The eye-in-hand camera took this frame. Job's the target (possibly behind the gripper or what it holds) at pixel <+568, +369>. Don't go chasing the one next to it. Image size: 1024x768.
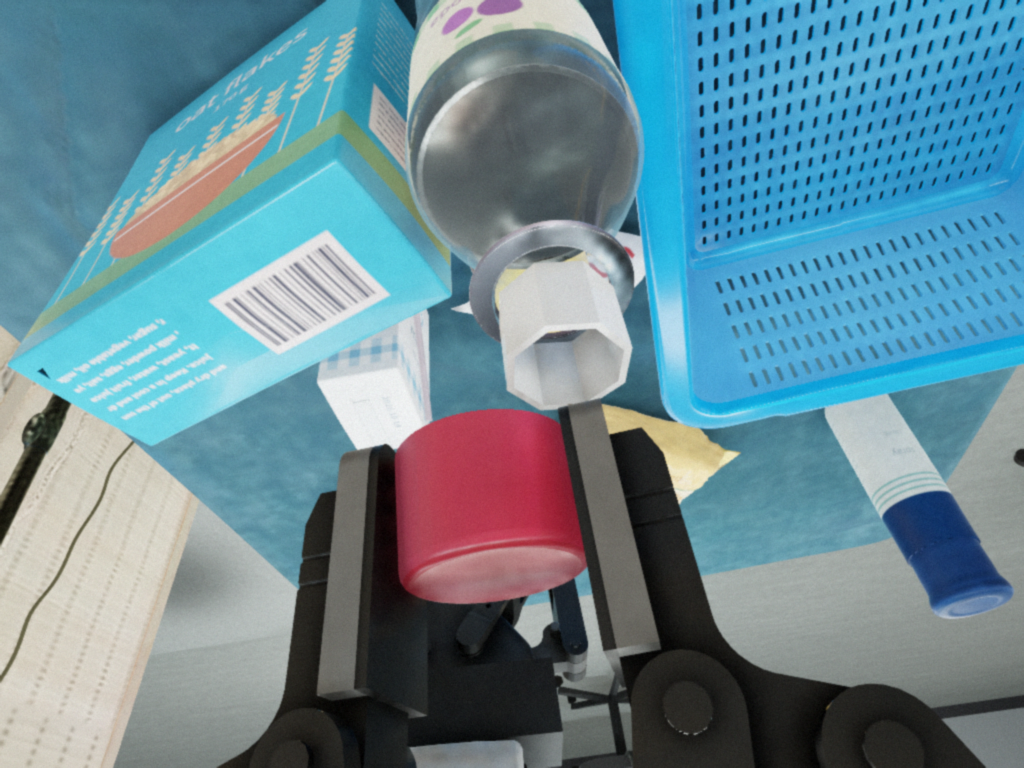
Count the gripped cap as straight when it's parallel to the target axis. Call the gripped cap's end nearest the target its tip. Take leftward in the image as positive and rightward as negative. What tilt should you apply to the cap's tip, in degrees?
-1.6°
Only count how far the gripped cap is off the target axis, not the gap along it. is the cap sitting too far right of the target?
no
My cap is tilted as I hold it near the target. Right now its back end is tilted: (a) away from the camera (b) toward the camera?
a
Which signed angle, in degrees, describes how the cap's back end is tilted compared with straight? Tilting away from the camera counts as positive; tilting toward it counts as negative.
+8.4°
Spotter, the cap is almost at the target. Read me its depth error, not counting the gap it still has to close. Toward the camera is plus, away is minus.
-1.3 mm
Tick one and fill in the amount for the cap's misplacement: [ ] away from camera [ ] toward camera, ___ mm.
Away from camera, 1.3 mm
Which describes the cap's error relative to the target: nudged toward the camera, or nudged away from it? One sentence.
It's nudged away from the camera.
